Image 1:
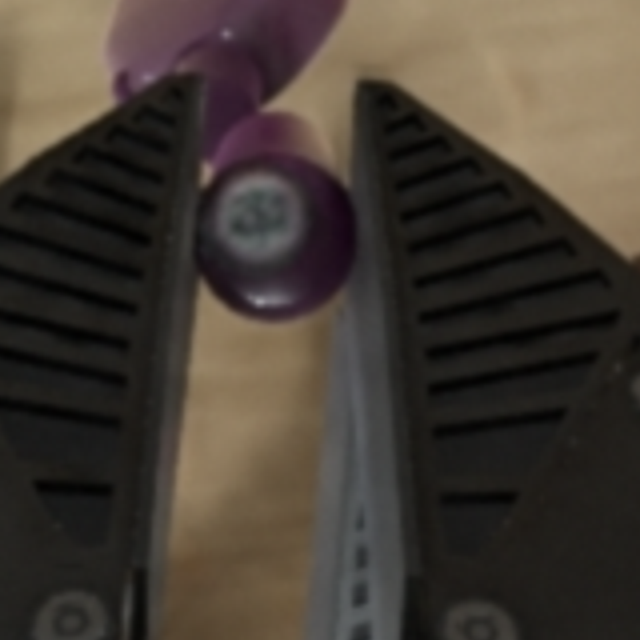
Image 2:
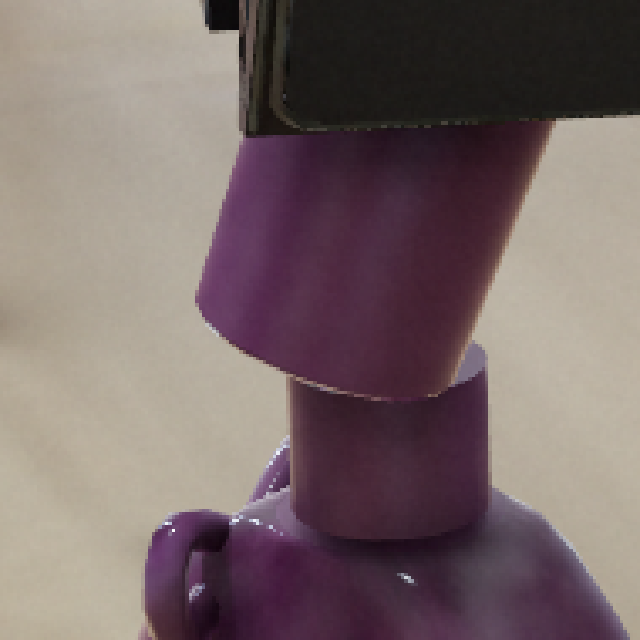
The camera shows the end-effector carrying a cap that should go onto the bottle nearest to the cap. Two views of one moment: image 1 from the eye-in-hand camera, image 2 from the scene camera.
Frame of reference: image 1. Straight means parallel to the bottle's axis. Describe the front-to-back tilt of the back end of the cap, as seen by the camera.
Leaning toward the camera
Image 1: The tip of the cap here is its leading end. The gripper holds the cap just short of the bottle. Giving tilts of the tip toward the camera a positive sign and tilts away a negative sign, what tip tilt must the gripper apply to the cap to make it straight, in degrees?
+20°
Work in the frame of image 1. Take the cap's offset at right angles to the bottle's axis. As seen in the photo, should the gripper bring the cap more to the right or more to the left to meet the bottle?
It should bring it more to the left.
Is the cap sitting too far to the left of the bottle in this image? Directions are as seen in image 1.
No
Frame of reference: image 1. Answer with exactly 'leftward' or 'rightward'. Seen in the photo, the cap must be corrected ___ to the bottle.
leftward
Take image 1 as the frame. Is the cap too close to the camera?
No.
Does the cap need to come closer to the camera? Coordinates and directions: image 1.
Yes.
